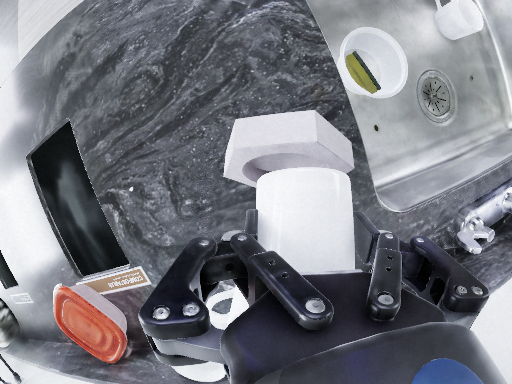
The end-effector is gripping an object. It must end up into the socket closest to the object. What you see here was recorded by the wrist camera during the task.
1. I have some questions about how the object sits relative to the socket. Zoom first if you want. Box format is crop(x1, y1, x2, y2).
crop(190, 70, 450, 330)
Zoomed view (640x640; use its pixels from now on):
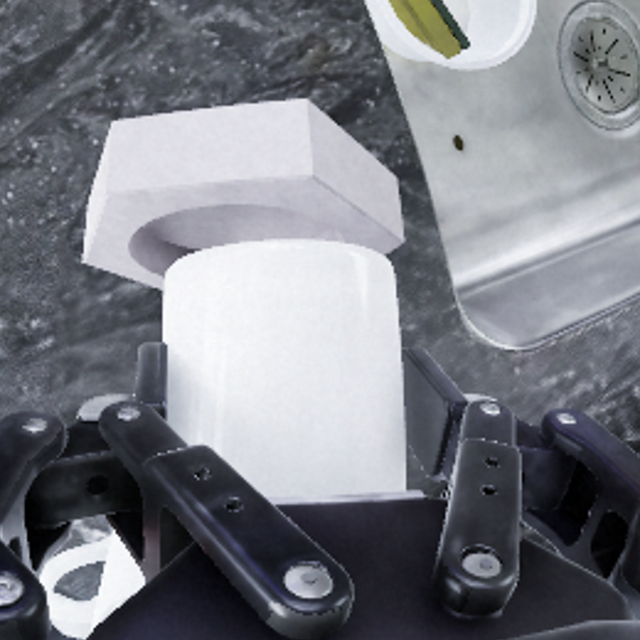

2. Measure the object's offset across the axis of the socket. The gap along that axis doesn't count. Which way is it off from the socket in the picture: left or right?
Right

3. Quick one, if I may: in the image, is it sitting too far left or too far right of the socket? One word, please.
right

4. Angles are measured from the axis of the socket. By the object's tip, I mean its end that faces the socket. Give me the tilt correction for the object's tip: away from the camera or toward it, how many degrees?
Away from the camera, 6°

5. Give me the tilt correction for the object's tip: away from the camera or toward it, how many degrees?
Away from the camera, 6°

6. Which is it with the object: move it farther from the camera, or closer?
Move it farther from the camera, 13 mm.

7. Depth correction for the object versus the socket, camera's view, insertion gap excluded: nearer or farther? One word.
farther

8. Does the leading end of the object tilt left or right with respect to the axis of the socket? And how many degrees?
left, 1 degree

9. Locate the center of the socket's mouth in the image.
(236, 253)

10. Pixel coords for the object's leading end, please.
(279, 270)

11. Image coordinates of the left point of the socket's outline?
(130, 255)

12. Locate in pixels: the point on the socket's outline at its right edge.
(344, 252)

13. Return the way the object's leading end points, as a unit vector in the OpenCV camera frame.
[0.01, -0.98, 0.19]

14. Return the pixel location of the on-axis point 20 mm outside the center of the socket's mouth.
(236, 313)

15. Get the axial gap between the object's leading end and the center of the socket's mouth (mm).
11 mm

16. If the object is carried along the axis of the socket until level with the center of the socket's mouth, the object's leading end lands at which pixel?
(278, 236)

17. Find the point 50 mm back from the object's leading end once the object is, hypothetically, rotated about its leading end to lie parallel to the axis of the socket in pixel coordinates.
(279, 444)

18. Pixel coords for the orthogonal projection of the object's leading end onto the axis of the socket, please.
(236, 284)
